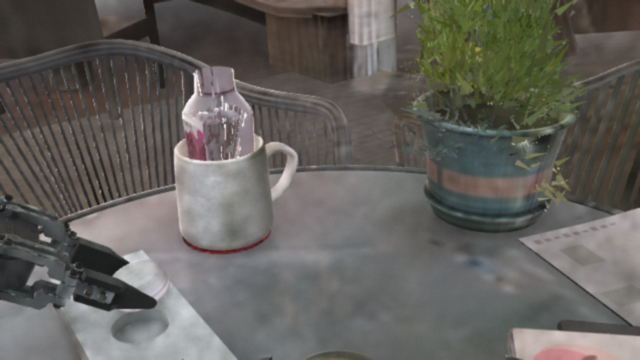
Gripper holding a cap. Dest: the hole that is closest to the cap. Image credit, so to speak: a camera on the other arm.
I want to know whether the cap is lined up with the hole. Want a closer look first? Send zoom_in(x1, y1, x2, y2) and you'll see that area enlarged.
zoom_in(70, 220, 210, 360)
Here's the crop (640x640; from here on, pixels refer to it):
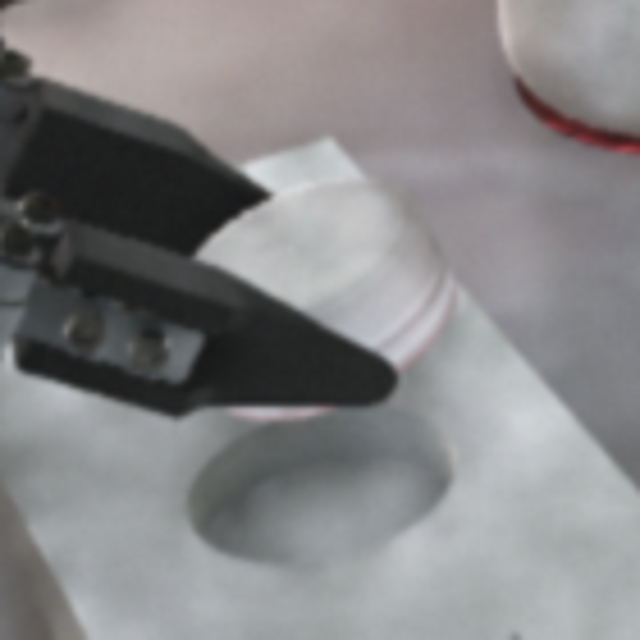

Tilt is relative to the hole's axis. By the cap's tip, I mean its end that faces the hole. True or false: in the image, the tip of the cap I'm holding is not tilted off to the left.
True

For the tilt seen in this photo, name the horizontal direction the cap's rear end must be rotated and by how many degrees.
Right, 13°

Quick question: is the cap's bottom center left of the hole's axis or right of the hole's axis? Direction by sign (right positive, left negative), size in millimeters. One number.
6

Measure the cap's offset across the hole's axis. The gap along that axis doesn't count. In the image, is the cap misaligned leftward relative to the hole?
No

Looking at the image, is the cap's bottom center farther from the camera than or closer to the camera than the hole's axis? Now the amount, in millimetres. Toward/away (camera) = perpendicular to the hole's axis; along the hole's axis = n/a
Farther, 10 mm

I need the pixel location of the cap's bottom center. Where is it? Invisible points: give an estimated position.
[334, 336]

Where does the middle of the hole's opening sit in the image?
[322, 481]

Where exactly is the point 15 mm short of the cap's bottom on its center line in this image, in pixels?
[300, 266]

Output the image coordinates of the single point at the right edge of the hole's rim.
[454, 453]

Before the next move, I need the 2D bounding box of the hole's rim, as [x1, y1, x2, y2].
[187, 404, 455, 564]

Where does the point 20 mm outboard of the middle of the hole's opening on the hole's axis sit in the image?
[305, 380]

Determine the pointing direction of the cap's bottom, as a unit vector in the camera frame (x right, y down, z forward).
[0.25, 0.85, 0.46]

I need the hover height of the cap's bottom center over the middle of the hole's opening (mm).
21 mm

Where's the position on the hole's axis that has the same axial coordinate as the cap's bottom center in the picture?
[304, 375]

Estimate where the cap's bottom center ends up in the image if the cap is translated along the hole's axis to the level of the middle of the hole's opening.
[352, 441]

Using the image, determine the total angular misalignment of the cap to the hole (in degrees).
13°
